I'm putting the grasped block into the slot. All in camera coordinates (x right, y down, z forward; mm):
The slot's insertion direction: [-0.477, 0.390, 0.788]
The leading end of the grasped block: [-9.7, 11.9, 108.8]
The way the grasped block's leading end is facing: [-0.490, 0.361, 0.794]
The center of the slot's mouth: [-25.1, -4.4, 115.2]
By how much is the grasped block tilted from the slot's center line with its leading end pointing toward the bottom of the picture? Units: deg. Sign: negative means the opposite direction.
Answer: -2
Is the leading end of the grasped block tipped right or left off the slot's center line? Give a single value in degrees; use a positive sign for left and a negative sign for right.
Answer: +1
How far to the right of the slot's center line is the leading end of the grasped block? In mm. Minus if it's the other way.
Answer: +14.3
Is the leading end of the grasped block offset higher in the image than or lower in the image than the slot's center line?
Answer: Lower
